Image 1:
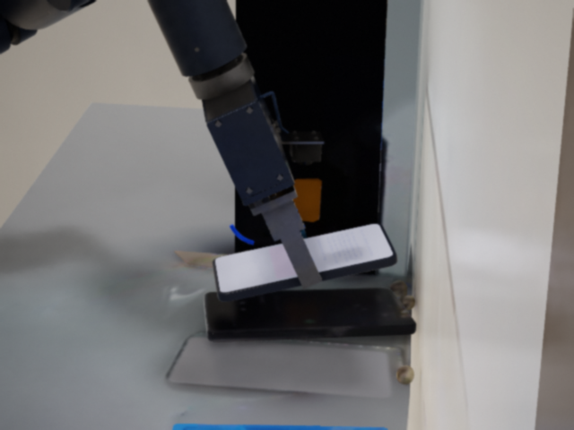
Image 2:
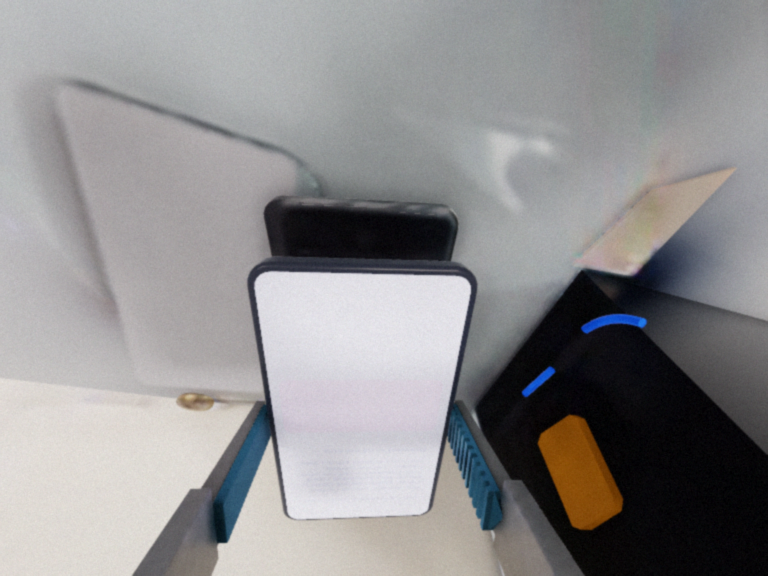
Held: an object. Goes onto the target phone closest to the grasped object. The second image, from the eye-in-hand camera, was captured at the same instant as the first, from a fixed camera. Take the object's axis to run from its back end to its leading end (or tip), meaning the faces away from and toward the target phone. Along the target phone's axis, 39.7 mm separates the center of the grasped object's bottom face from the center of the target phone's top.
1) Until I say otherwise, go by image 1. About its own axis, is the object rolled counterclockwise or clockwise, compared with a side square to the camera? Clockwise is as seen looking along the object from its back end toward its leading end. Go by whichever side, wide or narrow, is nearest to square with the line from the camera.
Counterclockwise
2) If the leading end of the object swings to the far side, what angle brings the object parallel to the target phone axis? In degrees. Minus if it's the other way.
-2
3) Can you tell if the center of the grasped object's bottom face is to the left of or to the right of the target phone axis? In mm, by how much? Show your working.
Leading end at (303, 265), target phone at (307, 308)
Gap along the axis ≈ 39.7 mm
Pushed straight on, it lands at (302, 308)
Its miss has a component of 4.8 px left
Scale that way ≈ 1.16 px/mm
Offset = 4.8 / 1.16 = 4.1 mm
So: 4.1 mm left
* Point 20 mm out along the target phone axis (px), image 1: (307, 286)
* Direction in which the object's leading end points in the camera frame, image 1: [0.18, 0.91, 0.37]
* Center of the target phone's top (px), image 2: (362, 350)
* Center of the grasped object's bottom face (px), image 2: (361, 409)
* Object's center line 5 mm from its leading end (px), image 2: (361, 418)
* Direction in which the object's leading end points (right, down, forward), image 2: [-0.06, -0.44, 0.90]
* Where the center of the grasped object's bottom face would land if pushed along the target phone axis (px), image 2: (362, 345)
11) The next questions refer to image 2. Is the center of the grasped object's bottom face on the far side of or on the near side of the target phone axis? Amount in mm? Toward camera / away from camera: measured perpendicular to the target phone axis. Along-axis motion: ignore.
4.2 mm to the near side
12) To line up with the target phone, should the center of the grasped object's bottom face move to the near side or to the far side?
Far side
